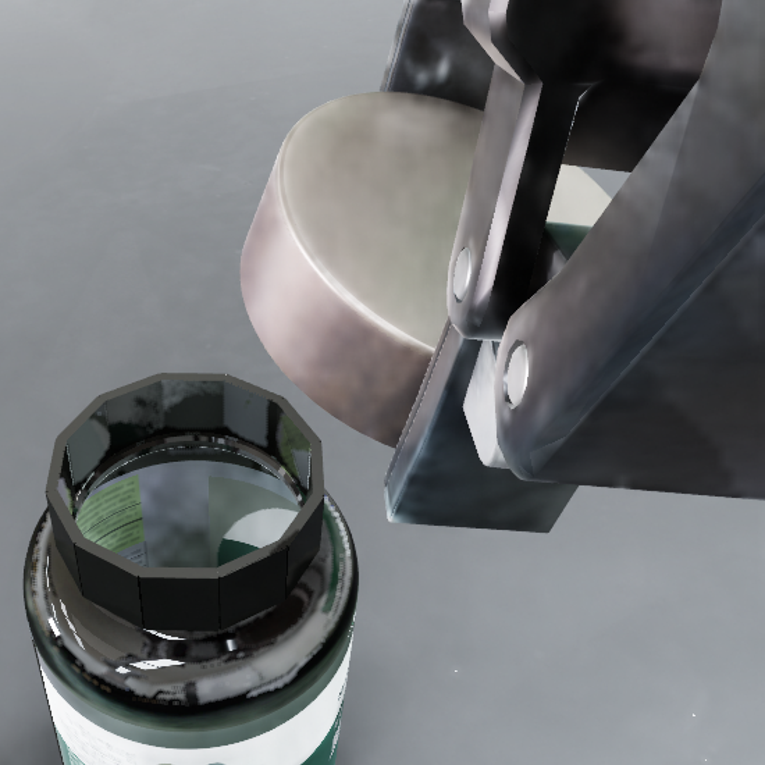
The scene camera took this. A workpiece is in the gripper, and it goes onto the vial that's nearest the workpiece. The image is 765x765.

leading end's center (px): (417, 310)
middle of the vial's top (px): (186, 465)
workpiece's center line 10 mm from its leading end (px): (447, 262)
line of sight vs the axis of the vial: 42°
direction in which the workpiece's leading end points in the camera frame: [-0.27, 0.61, 0.75]
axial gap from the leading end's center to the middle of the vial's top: 36.0 mm
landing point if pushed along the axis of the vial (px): (392, 474)
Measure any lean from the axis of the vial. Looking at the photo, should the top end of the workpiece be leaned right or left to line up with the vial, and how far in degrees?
Left, 16°
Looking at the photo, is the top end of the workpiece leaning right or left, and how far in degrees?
Right, 16°
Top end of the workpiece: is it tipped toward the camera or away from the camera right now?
toward
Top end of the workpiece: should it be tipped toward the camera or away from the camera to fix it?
away
